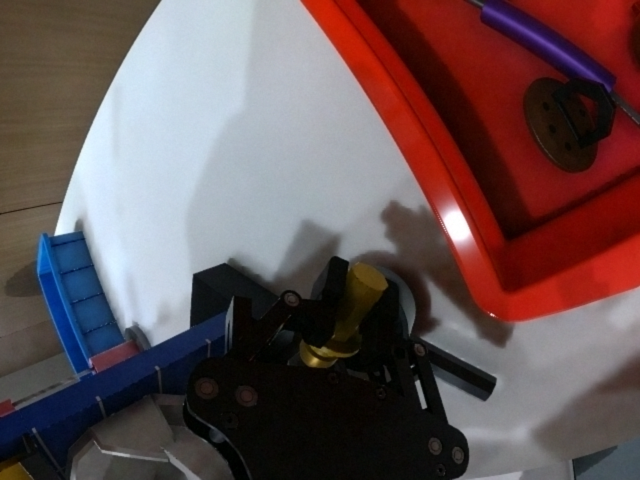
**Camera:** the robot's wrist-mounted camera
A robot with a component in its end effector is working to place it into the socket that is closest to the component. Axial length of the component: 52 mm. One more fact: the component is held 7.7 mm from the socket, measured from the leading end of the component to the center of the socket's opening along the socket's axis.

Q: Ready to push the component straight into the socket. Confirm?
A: Not yet. Swing the component's rear end 11.5 deg left and 4.5 deg away from the camera, pivoting on its leading end. Move the component 4.5 mm right and 1.1 mm away from the camera. Then push it straight in.
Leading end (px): (314, 356)
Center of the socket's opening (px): (319, 369)
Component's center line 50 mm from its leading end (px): (368, 279)
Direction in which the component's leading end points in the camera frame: [-0.42, 0.78, 0.46]
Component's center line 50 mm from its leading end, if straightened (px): (345, 264)
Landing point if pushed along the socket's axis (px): (310, 367)
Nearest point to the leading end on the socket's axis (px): (323, 358)
